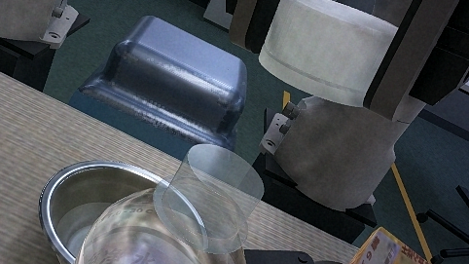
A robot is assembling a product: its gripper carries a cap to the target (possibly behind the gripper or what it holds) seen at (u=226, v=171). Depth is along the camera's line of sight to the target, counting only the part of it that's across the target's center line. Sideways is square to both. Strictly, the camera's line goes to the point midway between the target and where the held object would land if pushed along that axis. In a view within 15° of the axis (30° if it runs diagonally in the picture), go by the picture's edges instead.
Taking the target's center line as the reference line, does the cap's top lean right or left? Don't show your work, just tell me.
Left
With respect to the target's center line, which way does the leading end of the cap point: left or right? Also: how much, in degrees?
Right, 9°
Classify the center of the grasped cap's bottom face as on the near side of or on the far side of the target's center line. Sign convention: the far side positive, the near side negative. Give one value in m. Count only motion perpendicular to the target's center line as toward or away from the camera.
-0.0028
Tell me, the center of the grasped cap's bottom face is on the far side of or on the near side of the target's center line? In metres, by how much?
Near side, 0.0028 m
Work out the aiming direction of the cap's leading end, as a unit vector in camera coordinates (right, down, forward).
[-0.28, 0.85, 0.44]
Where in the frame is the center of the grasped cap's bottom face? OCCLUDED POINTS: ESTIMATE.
(318, 77)
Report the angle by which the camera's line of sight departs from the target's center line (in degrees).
60°
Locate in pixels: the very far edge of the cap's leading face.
(324, 64)
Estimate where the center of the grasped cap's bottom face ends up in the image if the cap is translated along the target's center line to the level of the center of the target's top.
(245, 189)
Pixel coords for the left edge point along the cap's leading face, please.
(259, 54)
